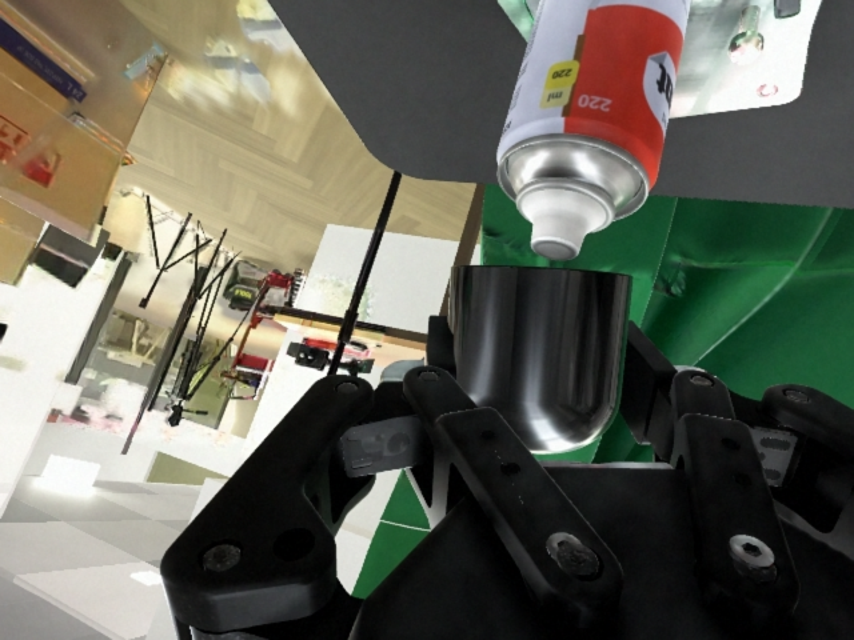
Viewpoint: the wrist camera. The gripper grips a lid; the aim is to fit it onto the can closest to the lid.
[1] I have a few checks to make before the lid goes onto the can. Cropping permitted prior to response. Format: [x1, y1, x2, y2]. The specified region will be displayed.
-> [390, 150, 690, 450]
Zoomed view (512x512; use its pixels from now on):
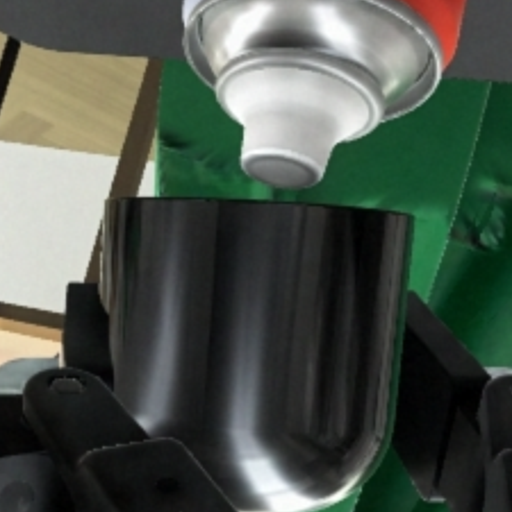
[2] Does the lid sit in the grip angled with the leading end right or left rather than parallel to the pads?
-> Right
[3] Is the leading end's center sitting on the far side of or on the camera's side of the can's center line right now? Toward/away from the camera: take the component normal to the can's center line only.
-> Camera's side
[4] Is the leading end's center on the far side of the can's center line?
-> No
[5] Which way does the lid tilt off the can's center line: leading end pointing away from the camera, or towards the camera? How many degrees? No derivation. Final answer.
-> Towards, 19 degrees
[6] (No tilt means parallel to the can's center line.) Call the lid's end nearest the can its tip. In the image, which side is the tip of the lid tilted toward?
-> Left
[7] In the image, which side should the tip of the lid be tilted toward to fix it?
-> Right
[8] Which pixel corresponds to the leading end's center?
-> (254, 208)
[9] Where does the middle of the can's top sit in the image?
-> (280, 173)
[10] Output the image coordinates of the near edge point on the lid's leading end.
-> (265, 199)
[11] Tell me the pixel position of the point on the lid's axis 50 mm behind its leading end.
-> (234, 485)
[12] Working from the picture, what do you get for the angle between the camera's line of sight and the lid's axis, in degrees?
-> 87 degrees
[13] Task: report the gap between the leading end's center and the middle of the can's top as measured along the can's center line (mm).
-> 12.0 mm
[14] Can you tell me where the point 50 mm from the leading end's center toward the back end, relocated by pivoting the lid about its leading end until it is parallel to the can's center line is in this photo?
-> (186, 485)
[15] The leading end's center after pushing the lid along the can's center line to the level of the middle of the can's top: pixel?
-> (268, 148)
